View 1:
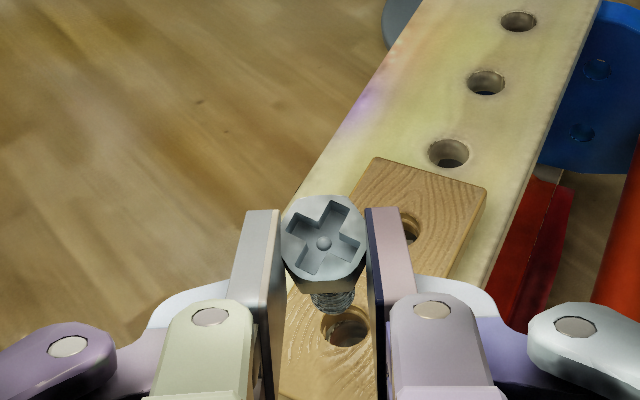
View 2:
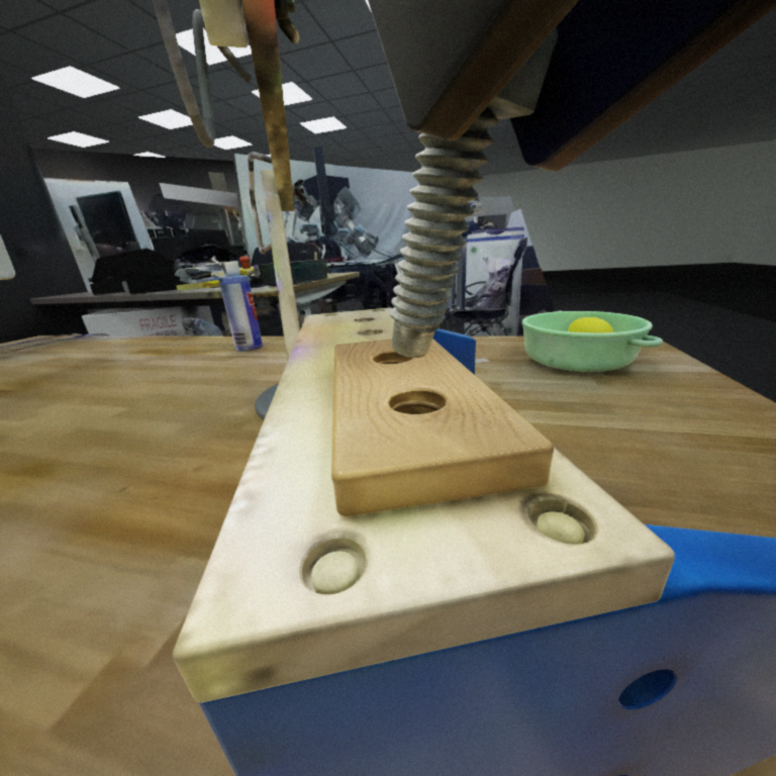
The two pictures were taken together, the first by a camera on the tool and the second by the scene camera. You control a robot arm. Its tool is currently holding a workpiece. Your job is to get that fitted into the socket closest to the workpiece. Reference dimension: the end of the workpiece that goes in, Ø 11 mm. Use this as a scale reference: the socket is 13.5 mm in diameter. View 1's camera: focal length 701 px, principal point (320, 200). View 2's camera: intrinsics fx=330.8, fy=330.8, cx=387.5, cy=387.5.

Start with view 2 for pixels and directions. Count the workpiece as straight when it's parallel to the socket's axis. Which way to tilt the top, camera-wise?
Away from the camera.

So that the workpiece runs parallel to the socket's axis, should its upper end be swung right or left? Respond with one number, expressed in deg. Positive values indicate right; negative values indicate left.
-13

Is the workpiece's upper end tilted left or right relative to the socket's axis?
Right

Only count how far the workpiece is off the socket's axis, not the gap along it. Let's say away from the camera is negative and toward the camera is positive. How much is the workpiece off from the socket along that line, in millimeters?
+1.3 mm

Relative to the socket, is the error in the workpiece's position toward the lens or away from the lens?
Toward the lens

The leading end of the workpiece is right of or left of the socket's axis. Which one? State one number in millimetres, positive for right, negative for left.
-1.3

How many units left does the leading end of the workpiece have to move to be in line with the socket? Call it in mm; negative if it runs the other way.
-1.3

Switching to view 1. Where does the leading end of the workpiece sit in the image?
(334, 300)

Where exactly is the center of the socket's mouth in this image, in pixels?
(344, 324)

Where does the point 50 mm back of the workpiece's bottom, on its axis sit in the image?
(322, 238)

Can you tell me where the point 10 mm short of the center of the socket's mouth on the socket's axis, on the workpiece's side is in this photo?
(341, 305)

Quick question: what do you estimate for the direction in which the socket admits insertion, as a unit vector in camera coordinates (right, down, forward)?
[0.11, 0.64, 0.76]

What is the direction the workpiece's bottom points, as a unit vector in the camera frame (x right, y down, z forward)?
[0.06, 0.38, 0.92]

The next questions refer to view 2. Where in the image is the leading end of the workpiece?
(409, 349)

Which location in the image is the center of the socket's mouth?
(416, 400)

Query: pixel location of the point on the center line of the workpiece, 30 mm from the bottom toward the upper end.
(443, 194)

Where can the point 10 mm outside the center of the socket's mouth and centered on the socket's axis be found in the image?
(415, 361)

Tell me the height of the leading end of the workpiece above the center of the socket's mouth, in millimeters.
13.2 mm

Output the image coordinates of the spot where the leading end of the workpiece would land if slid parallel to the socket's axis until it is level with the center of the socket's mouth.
(411, 403)

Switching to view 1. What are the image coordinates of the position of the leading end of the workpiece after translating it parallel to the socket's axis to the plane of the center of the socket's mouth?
(338, 325)
